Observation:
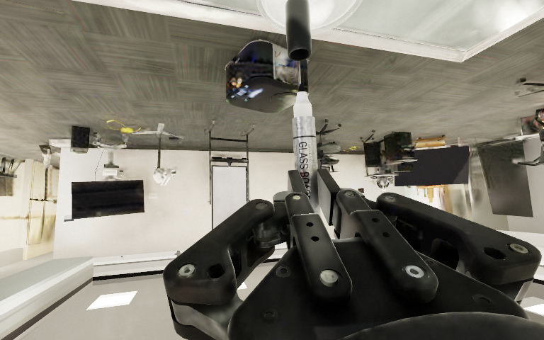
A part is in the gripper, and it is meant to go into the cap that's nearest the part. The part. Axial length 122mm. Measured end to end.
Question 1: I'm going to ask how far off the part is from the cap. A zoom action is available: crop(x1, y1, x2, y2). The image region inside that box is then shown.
crop(240, 40, 340, 140)
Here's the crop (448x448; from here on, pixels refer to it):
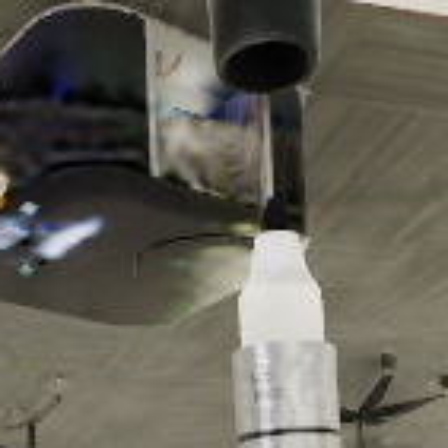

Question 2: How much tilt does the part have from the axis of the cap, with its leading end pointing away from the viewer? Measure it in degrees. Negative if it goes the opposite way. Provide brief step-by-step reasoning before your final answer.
Leading end at [273, 196]
30 mm back along its center line: [285, 389]
If it were straight, that would be at [284, 384]
The difference has a component of 6.1 px away from the viewer
At about 1.92 px/mm, that's 6.1 / 1.92 = 3.2 mm
Its tail end leans asin(3.2 / 30) = 6° that way, so its leading end points toward the viewer
Final answer: -6

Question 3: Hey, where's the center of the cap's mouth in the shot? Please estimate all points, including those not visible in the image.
[266, 67]

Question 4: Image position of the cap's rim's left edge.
[223, 72]

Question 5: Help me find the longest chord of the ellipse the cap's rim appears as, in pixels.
88 px

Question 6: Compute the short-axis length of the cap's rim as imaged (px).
49 px

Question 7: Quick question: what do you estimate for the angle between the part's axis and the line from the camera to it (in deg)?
70°

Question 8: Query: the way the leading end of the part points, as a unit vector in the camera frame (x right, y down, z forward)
[-0.06, -1.00, 0.03]

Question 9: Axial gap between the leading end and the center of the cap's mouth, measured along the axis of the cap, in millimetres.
20.4 mm

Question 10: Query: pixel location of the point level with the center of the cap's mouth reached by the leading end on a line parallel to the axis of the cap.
[266, 73]
